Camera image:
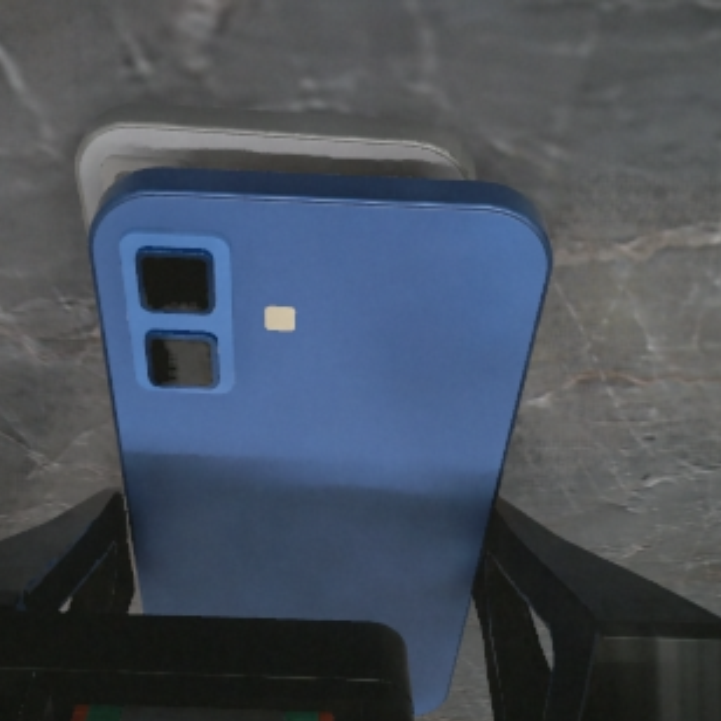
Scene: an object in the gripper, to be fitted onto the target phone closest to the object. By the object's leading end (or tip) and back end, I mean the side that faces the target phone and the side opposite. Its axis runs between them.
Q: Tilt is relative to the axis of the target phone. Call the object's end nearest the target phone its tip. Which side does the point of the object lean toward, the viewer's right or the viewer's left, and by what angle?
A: The viewer's left, 3°
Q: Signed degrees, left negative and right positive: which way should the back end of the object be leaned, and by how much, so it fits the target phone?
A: -3°
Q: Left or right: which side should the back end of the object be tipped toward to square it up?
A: Left
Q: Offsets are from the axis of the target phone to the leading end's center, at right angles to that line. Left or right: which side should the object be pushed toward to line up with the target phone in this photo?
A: left
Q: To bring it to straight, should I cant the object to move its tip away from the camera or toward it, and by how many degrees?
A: Tip toward the camera, 4°
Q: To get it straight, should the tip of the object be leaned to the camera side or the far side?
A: Lean it 4° to the camera side.
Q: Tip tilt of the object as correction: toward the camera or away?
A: As correction, the tip should be tilted 4° toward the camera.
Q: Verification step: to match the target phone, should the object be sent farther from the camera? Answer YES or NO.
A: YES
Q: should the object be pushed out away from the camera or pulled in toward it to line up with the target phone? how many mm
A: pushed out away from the camera, 7.1 mm
